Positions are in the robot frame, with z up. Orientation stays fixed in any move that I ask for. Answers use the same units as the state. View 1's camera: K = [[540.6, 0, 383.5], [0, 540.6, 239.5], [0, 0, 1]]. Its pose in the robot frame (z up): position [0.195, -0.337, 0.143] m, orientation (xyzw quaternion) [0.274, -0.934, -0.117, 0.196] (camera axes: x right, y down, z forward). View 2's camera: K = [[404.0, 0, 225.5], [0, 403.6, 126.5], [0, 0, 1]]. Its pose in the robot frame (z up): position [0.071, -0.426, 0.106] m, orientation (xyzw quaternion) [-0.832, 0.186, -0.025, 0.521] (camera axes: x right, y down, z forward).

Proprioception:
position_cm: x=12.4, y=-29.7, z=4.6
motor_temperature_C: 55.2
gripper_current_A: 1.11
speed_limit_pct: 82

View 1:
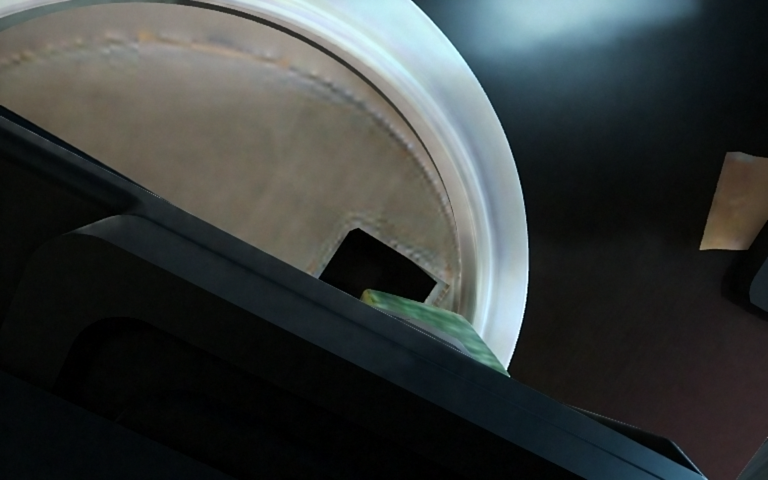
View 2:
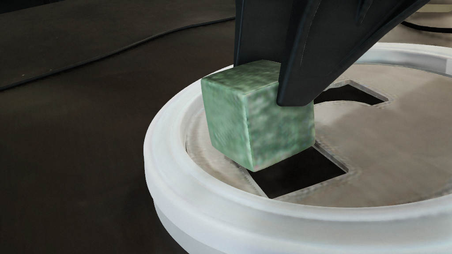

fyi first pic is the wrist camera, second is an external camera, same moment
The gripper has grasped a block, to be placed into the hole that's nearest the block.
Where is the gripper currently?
x=12.4, y=-29.7, z=4.6
